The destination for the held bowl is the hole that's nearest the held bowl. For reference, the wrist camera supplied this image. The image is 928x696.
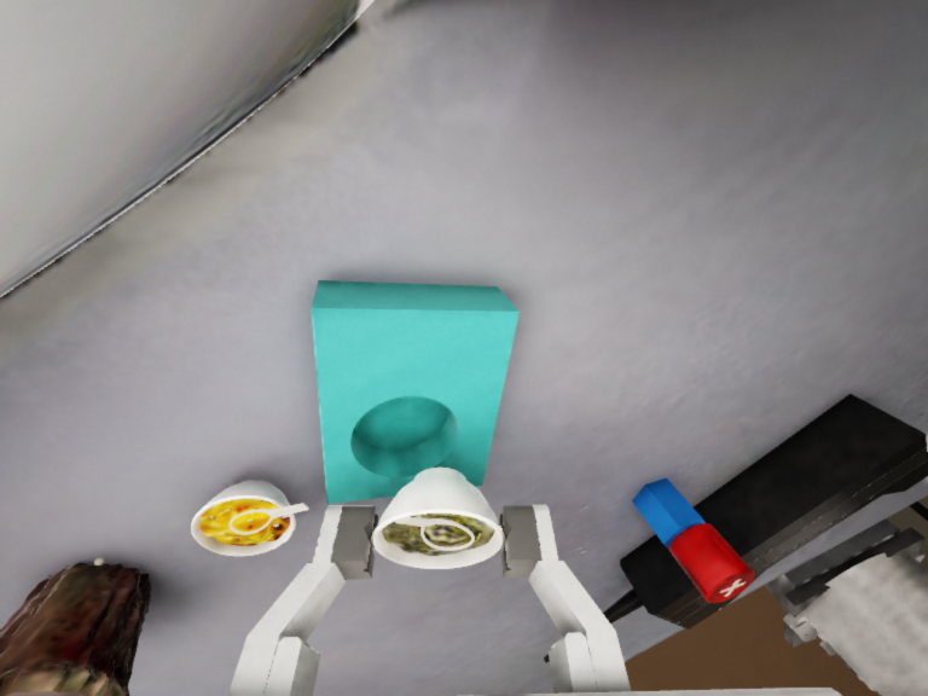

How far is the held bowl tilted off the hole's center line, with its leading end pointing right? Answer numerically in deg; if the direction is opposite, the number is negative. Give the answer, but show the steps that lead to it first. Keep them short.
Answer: Leading end at (440, 482)
20 mm back along its center line: (438, 538)
If it were straight, that would be at (451, 531)
The difference has a component of 13.9 px left
At about 3.11 px/mm, that's 13.9 / 3.11 = 4.5 mm
Its back end leans asin(4.5 / 20) = 13° that way, so its leading end points right
Final answer: 13
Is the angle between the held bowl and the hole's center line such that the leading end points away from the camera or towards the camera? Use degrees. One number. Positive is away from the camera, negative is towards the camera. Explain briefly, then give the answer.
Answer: Leading end at (440, 482)
20 mm back along its center line: (438, 538)
If it were straight, that would be at (451, 531)
The difference has a component of 5.0 px away from the camera
At about 1.82 px/mm, that's 5.0 / 1.82 = 2.7 mm
Its back end leans asin(2.7 / 20) = 8° that way, so its leading end points towards the camera
Final answer: -8
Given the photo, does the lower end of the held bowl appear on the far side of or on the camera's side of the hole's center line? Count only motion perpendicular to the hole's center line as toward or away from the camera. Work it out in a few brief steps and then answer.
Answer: Leading end at (440, 482), hole at (406, 439)
Gap along the axis ≈ 18.0 mm
Pushed straight in, it lands at (432, 447)
Its miss has a component of 13.4 px away from the camera
Scale that way ≈ 1.8 px/mm
Offset = 13.4 / 1.8 = 7.4 mm
Final answer: far side
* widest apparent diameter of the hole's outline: 109 px
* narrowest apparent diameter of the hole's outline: 79 px
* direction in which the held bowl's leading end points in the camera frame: [-0.02, -0.64, 0.77]
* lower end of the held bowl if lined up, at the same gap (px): (412, 474)
